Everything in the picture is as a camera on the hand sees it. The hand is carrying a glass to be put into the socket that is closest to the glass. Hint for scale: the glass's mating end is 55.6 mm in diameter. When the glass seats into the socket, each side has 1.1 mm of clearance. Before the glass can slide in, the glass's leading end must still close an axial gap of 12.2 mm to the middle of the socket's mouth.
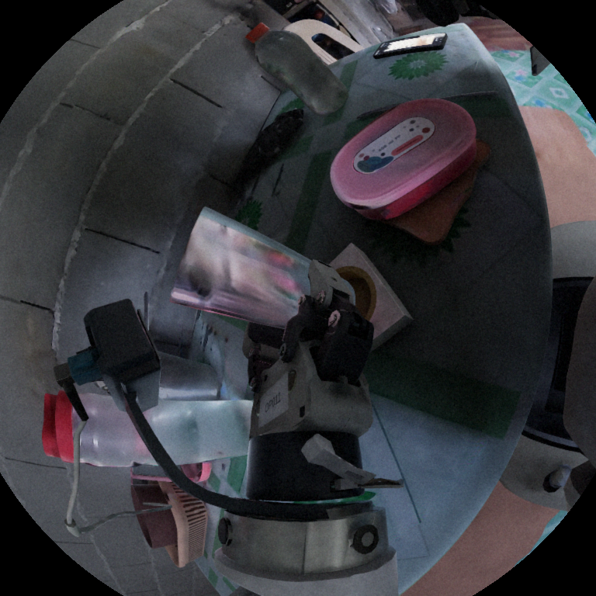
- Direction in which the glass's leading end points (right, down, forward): [0.84, 0.30, 0.46]

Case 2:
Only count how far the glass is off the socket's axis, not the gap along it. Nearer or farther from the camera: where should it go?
farther

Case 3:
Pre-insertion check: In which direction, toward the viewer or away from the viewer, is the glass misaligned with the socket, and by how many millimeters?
Toward the viewer, 4 mm

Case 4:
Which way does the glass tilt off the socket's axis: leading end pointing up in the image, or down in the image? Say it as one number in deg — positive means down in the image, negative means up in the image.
1
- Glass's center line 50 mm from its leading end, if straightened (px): (298, 296)

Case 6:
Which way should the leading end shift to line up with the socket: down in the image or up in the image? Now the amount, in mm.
Up, 9 mm
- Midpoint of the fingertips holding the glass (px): (299, 288)
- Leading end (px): (336, 308)
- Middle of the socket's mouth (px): (343, 300)
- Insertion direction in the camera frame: [0.67, 0.22, 0.71]
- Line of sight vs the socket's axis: 35°
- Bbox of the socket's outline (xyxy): [319, 271, 370, 331]
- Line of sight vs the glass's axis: 53°
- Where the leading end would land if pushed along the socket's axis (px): (343, 311)

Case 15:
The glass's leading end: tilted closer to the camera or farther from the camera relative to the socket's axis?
Closer
